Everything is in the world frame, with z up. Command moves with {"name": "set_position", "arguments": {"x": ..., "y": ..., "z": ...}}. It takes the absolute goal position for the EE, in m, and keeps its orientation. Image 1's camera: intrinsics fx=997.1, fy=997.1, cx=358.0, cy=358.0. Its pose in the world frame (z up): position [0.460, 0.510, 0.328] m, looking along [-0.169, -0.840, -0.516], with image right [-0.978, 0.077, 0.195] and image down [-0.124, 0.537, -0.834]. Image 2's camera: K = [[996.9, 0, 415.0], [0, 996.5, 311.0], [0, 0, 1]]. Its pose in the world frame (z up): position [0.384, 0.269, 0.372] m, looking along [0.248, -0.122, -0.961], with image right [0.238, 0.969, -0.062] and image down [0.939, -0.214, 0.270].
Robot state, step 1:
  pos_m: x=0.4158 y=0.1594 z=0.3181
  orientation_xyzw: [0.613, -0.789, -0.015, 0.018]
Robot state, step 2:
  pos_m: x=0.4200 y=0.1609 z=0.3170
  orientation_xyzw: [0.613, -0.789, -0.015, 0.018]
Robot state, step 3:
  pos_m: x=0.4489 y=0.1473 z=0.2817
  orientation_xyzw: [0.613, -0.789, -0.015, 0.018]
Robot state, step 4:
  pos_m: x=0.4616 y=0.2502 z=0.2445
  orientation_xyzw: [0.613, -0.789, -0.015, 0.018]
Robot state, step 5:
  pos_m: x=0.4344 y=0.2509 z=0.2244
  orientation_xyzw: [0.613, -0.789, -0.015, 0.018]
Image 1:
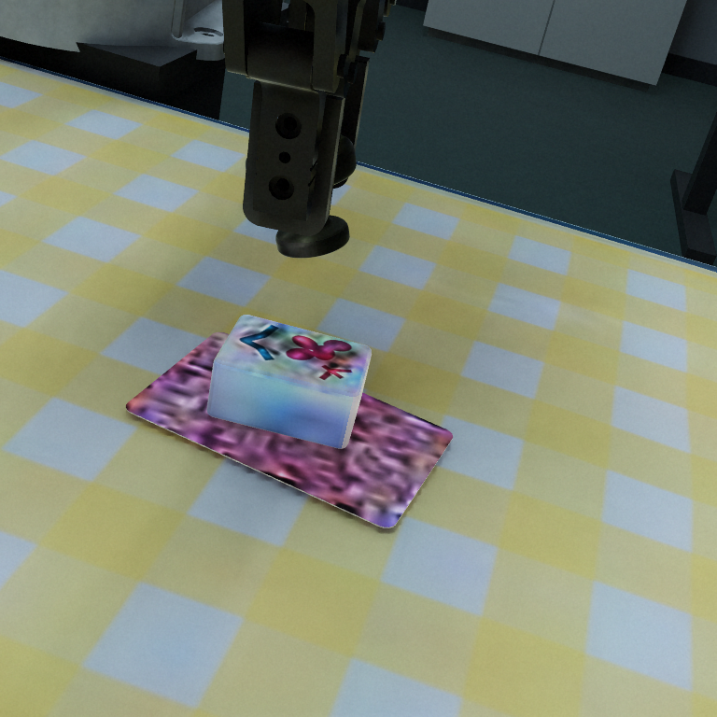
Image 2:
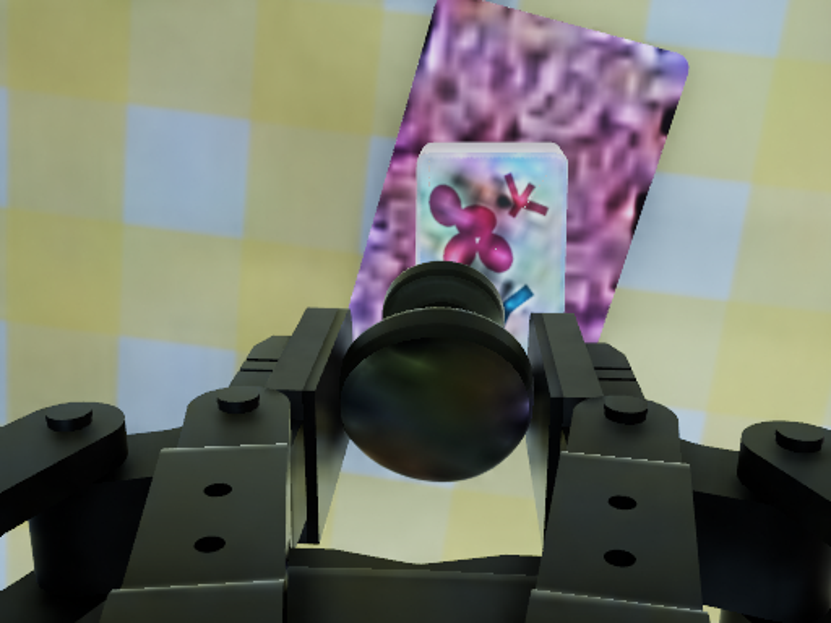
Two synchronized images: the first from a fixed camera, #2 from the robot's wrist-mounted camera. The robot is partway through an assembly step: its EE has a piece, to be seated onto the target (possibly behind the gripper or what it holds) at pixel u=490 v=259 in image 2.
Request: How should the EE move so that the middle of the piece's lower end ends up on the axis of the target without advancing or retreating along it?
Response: {"name": "set_position", "arguments": {"x": 0.4344, "y": 0.2594, "z": 0.2244}}
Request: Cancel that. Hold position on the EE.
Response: {"name": "set_position", "arguments": {"x": 0.4344, "y": 0.2509, "z": 0.2244}}
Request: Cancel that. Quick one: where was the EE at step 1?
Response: x=0.4158 y=0.1594 z=0.3181
